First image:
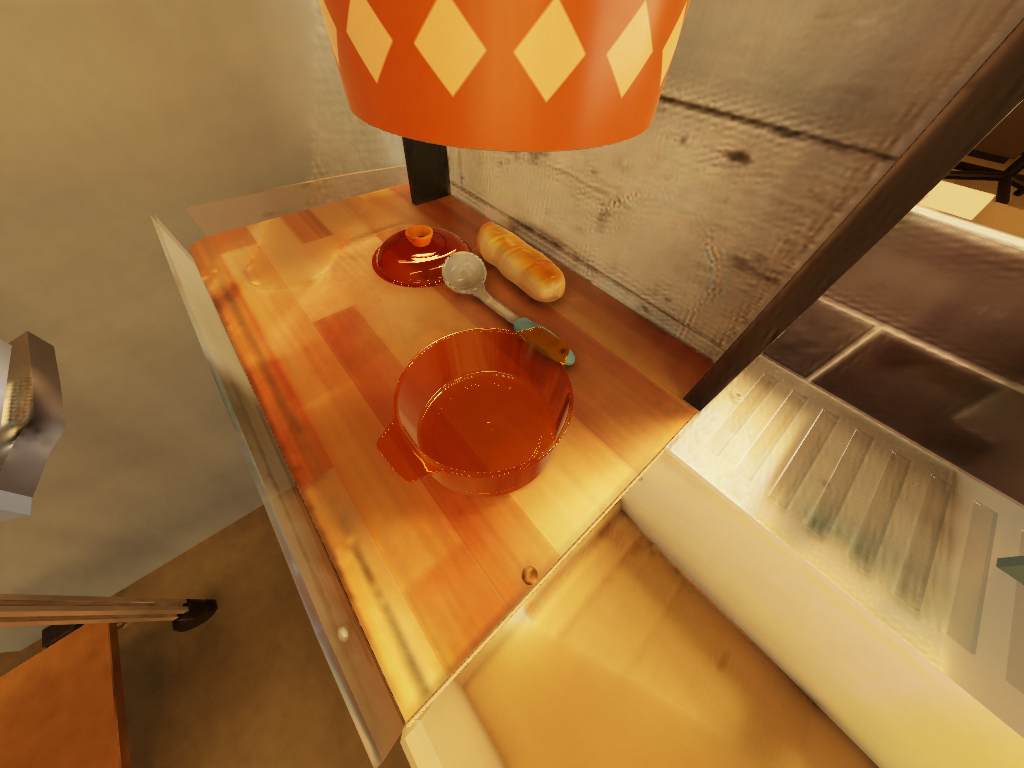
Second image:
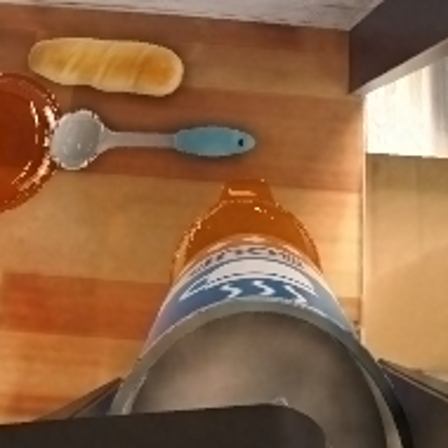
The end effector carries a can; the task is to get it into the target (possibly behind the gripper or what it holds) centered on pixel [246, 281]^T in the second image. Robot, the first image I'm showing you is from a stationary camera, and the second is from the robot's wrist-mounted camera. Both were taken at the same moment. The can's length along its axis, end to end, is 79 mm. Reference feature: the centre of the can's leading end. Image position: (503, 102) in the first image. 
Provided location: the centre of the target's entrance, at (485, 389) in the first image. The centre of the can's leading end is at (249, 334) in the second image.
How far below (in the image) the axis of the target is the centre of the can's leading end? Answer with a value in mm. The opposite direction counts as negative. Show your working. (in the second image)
Leading end at (249, 334), target at (246, 281)
Gap along the axis ≈ 101.2 mm
Pushed straight in, it lands at (246, 259)
Its miss has a component of 21.6 px toward the top of the picture
Scale that way ≈ 2.05 px/mm
Offset = 21.6 / 2.05 = 10.5 mm
Answer: -10.5
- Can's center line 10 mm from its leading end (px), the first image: (504, 34)
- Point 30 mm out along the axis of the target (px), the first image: (482, 345)
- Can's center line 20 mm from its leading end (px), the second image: (250, 359)
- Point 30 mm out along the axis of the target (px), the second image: (247, 299)
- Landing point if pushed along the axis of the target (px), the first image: (500, 376)
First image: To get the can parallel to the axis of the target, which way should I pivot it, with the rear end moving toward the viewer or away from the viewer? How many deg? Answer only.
1 degree toward
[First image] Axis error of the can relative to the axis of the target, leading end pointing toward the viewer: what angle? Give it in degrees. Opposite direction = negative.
1
